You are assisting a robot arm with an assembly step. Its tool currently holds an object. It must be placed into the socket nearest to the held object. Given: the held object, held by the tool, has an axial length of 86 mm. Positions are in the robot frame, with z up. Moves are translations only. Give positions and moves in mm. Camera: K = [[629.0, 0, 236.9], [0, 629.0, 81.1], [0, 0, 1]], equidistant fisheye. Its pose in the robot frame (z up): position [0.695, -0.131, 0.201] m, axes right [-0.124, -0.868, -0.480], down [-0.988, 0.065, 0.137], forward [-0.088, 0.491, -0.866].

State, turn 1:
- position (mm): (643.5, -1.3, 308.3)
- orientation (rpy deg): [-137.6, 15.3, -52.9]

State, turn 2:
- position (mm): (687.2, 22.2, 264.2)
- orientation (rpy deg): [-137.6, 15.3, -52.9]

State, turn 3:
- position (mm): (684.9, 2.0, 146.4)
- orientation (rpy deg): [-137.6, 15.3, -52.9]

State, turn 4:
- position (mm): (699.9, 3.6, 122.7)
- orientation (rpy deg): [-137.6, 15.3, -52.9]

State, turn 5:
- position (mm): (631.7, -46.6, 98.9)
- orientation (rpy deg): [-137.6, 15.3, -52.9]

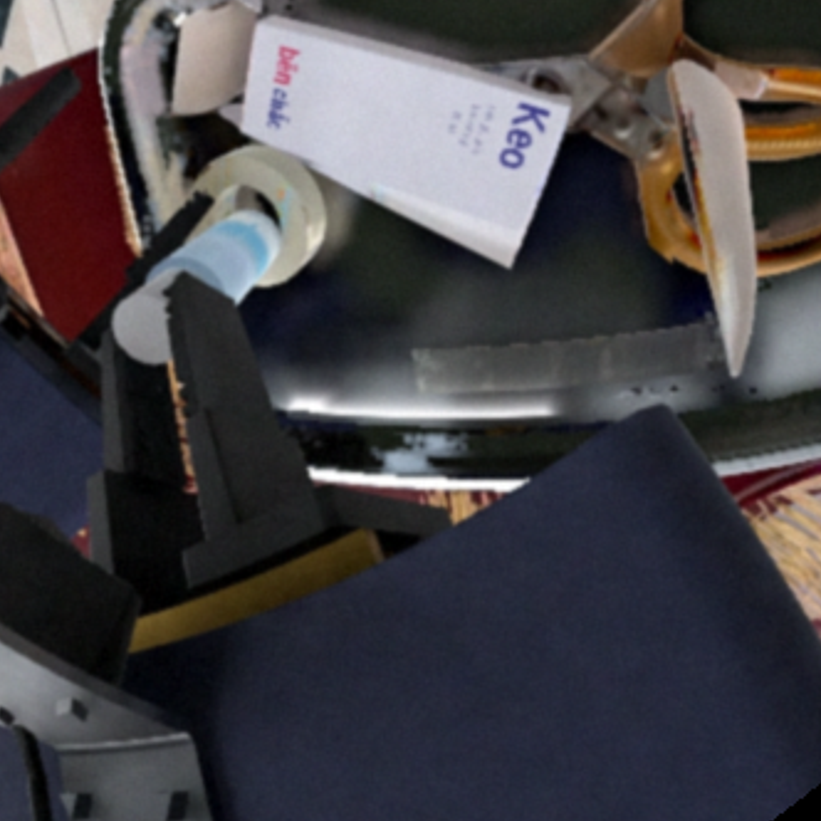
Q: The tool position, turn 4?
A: (699.9, 3.6, 122.7)
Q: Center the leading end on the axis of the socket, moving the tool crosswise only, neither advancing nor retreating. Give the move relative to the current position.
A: (4.0, 3.7, 0.0)
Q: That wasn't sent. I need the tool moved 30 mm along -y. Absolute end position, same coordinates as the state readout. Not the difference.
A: (631.7, -76.6, 98.9)
